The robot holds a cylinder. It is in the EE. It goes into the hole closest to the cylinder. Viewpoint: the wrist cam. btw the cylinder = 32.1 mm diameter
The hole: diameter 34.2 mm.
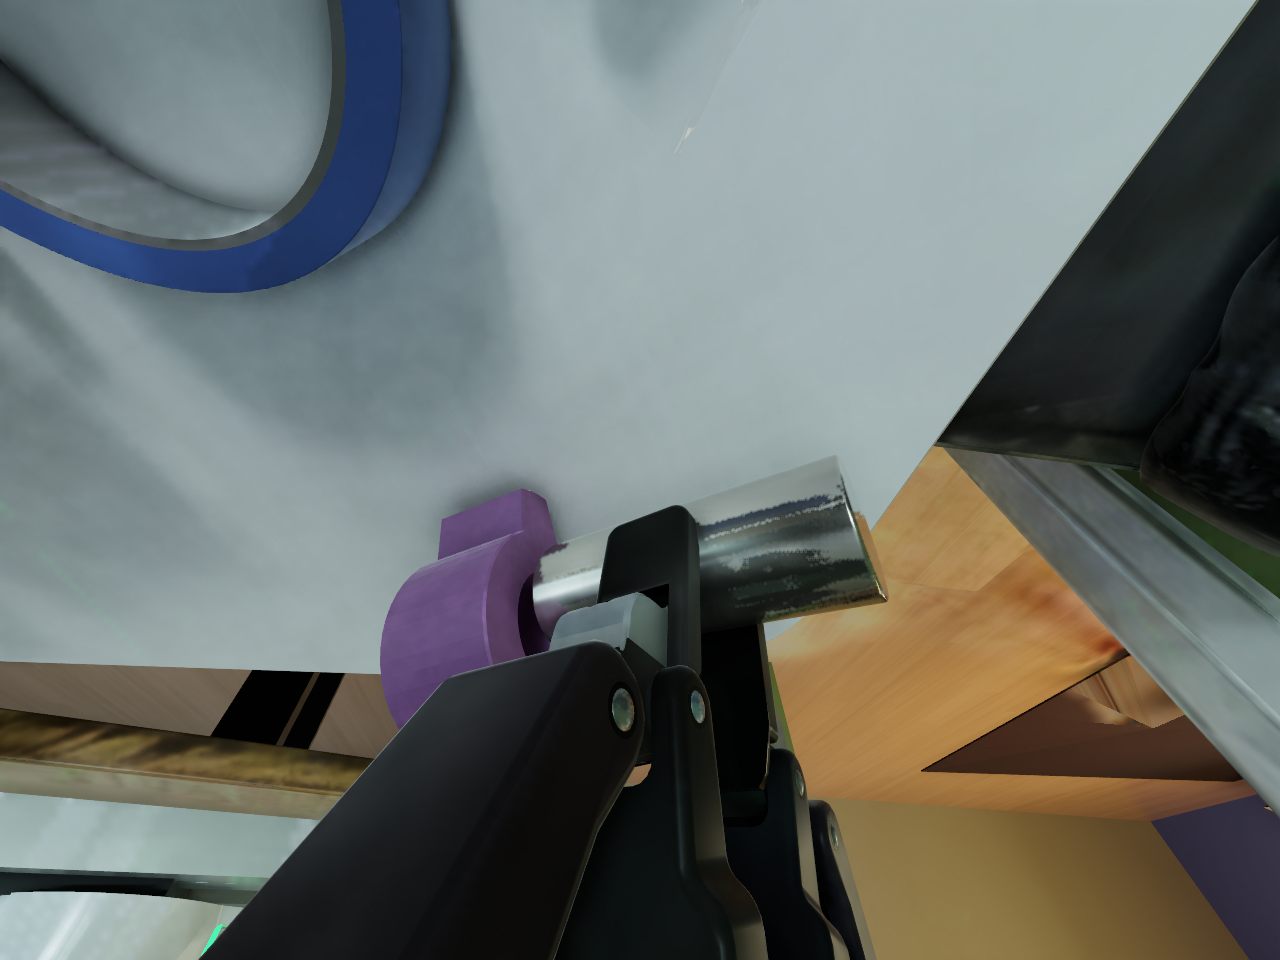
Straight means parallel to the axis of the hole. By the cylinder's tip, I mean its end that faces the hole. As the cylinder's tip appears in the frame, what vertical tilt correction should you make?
Tip tilted down
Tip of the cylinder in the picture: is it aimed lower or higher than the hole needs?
higher
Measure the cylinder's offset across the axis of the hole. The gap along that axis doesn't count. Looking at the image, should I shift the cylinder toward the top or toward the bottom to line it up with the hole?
Shift it toward the bottom of the image.
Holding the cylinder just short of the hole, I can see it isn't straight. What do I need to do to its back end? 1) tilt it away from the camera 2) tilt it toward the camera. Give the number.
1
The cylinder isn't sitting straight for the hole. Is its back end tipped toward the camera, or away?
Toward
